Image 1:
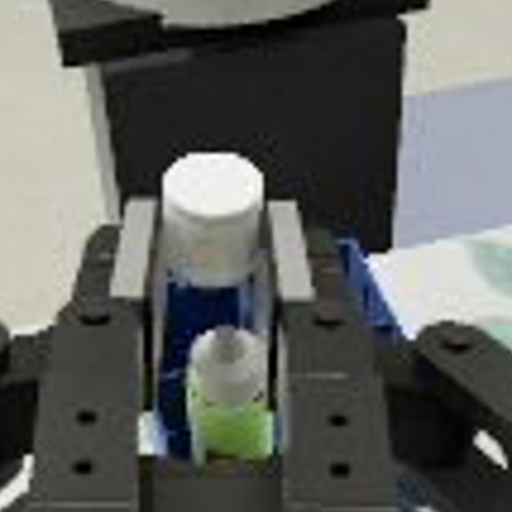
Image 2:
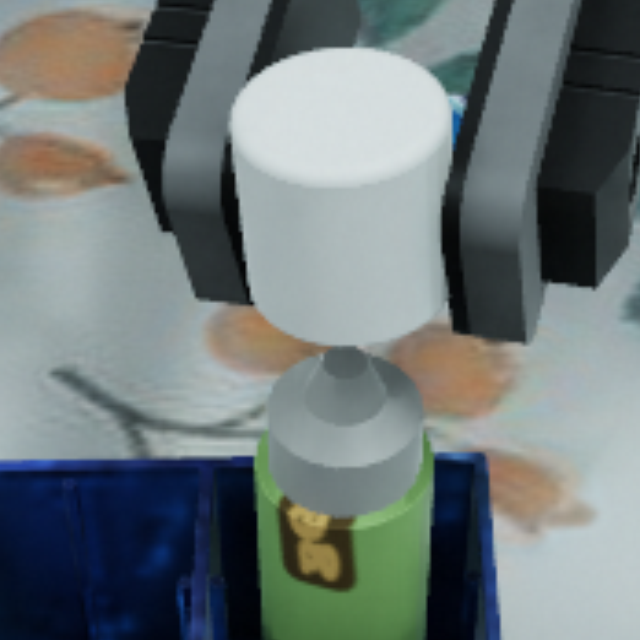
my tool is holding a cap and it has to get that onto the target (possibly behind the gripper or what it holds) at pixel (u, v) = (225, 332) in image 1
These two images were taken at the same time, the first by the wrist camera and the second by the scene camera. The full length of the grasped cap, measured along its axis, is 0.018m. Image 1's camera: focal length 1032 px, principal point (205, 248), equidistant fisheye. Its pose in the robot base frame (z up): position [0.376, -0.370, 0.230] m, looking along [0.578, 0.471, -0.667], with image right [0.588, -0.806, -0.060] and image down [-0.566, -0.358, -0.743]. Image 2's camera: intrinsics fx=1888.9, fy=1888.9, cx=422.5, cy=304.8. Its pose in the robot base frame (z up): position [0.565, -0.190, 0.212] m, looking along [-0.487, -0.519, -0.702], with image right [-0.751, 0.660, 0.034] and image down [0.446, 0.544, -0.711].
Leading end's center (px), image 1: (211, 255)
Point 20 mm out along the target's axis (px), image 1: (220, 257)
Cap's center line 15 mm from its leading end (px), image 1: (213, 195)
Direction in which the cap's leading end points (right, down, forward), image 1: [-0.01, 0.73, 0.69]
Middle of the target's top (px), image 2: (345, 361)
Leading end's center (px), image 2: (352, 277)
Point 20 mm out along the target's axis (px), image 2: (346, 202)
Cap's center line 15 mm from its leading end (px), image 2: (342, 139)
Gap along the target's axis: 16 mm
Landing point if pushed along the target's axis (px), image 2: (351, 403)
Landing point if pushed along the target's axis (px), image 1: (216, 315)
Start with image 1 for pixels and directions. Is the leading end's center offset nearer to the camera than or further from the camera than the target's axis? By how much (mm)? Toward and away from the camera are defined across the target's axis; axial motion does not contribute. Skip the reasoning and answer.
Further, 5 mm
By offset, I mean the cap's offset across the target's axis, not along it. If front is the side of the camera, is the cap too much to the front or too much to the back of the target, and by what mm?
Too much to the back, 5 mm.
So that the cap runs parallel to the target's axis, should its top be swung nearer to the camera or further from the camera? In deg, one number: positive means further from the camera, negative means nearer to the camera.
1
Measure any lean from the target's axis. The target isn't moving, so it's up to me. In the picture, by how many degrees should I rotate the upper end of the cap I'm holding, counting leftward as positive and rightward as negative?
4°
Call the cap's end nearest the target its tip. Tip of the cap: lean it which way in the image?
Right
